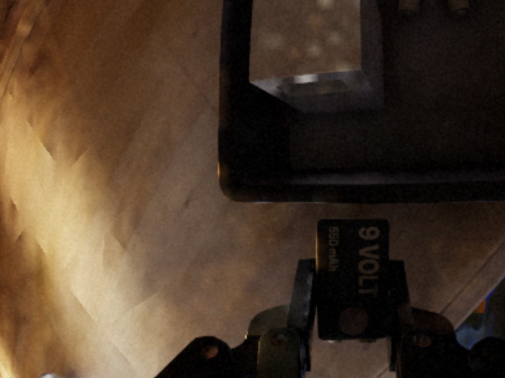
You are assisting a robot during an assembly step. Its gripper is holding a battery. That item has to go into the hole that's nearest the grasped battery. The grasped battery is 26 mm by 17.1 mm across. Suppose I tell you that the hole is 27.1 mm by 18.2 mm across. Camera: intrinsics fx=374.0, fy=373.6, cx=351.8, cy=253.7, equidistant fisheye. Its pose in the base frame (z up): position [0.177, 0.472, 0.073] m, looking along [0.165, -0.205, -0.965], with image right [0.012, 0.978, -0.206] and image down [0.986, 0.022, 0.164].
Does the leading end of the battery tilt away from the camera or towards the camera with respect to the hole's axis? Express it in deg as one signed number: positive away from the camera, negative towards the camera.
1
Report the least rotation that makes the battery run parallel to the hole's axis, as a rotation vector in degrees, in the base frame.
[0, 1, 1]
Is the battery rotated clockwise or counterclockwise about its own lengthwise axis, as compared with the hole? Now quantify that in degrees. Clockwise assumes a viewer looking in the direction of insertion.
clockwise, 18 degrees
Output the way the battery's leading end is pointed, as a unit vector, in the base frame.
[-1.00, 0.02, -0.02]
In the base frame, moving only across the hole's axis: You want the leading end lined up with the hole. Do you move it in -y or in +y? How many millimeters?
-y, 16.4 mm
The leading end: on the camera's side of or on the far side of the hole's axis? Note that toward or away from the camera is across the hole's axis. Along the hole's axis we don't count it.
camera's side
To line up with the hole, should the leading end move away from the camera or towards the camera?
away
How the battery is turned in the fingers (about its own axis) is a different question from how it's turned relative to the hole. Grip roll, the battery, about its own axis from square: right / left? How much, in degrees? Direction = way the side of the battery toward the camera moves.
right, 6 degrees
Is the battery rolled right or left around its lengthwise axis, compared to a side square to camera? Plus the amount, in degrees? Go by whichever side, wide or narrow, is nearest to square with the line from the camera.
right, 6 degrees
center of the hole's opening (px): (314, 88)
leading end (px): (351, 218)
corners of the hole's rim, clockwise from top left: (274, 86), (341, 79), (351, 91), (290, 96)
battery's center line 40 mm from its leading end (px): (350, 321)
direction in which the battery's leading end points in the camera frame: [0.01, -0.99, -0.15]
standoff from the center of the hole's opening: 52.5 mm
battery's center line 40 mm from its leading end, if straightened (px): (353, 320)
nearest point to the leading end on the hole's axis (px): (315, 216)
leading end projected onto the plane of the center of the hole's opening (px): (350, 80)
